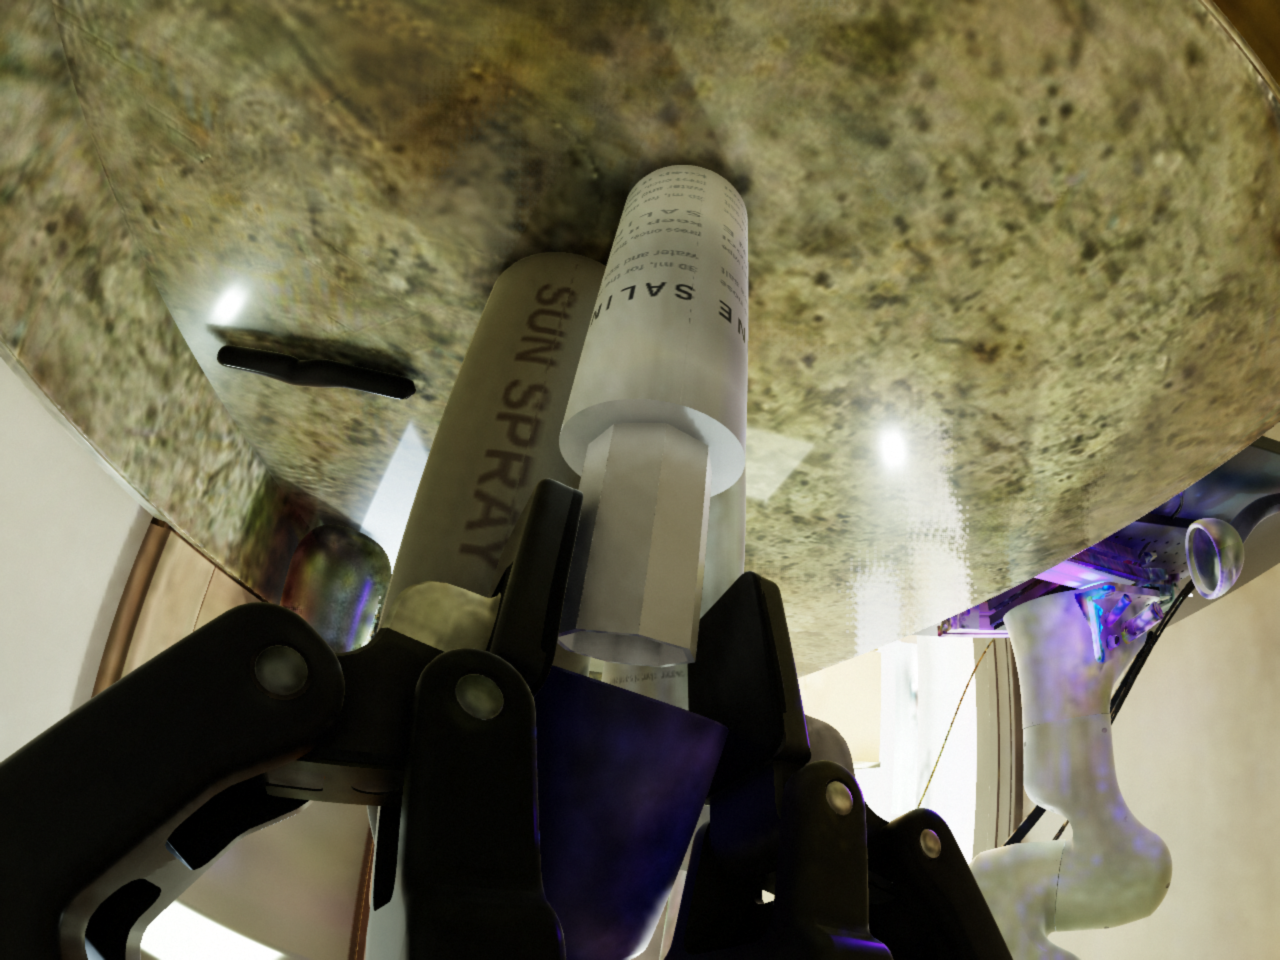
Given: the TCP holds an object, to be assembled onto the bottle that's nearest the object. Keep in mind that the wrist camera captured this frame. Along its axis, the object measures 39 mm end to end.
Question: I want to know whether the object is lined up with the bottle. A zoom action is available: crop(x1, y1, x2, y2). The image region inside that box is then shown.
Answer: crop(370, 450, 880, 960)
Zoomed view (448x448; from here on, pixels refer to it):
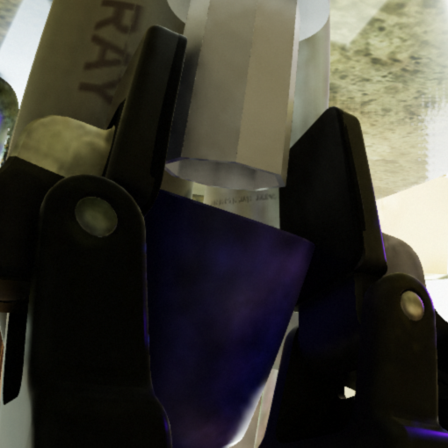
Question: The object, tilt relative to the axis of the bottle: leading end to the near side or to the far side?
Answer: Near side
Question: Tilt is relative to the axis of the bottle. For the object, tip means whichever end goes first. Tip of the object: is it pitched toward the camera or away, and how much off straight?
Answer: Toward, 4°
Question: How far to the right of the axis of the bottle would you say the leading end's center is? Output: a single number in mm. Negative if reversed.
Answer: 0.5
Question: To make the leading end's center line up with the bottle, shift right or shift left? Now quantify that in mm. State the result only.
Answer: Left, 0.5 mm
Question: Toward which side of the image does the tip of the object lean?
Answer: Right
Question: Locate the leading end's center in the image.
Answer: (218, 215)
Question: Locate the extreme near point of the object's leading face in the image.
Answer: (218, 207)
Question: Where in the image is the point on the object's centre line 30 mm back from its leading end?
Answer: (163, 369)
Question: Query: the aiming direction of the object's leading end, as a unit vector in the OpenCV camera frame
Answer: [0.31, -0.85, 0.42]
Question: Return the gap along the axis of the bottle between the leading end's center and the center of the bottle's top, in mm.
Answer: 7.3 mm
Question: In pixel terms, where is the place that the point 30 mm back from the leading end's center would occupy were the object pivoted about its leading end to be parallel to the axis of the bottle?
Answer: (194, 380)
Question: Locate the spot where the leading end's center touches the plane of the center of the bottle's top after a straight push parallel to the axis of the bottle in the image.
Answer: (224, 176)
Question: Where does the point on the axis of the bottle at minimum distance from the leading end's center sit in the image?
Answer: (216, 215)
